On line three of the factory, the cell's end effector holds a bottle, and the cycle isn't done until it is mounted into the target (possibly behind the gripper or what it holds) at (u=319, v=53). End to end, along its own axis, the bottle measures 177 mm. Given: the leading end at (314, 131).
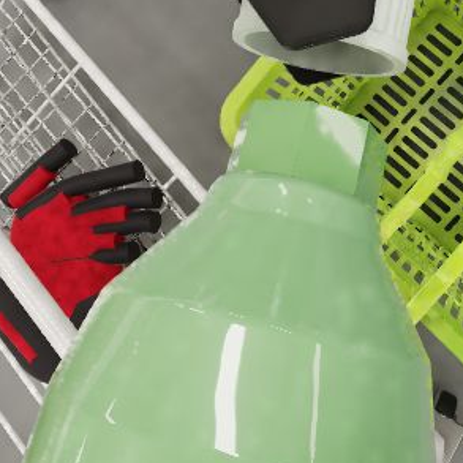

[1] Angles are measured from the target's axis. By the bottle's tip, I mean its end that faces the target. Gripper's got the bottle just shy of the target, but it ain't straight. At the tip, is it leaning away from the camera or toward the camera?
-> Away
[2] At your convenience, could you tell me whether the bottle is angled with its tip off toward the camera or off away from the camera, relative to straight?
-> Away
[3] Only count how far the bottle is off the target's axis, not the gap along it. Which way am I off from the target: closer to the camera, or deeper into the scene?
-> Closer to the camera.
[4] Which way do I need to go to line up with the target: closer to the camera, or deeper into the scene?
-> Deeper into the scene.
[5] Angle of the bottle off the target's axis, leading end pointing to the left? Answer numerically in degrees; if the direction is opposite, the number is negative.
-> -3
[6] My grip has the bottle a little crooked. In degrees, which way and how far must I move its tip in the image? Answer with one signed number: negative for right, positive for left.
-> 3°
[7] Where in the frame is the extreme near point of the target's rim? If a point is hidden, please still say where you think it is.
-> (321, 36)
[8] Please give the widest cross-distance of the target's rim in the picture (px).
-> 153
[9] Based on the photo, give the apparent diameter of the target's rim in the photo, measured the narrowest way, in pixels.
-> 31
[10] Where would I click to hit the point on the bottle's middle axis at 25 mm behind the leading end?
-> (281, 269)
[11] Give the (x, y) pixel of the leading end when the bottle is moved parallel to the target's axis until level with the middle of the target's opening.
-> (328, 52)
